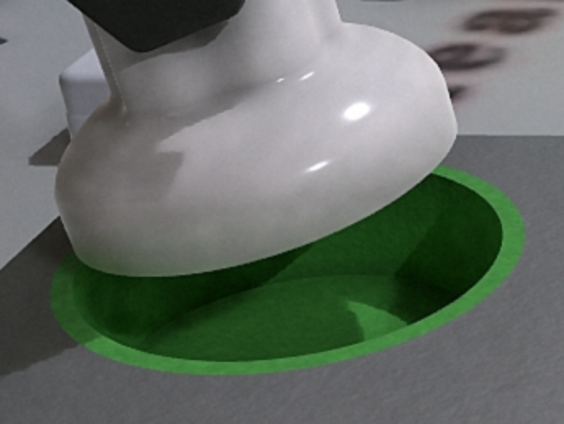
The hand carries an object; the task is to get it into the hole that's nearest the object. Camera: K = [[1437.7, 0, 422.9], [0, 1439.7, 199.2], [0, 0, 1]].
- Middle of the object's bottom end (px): (266,180)
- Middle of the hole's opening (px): (288,249)
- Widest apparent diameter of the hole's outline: 435 px
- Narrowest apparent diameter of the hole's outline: 187 px
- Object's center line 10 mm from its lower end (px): (241,107)
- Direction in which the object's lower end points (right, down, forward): [0.26, 0.89, 0.38]
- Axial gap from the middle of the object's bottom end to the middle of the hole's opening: 4.9 mm
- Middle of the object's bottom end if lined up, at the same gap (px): (283,212)
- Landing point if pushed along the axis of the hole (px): (271,215)

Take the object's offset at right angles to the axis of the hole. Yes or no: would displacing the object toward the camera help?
Yes

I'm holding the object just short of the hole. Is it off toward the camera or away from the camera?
It's off away from the camera.

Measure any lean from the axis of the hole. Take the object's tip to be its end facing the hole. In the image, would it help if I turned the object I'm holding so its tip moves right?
No

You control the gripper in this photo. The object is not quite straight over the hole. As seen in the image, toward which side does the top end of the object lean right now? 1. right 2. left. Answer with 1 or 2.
2

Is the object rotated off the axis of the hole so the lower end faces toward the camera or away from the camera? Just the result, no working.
Toward
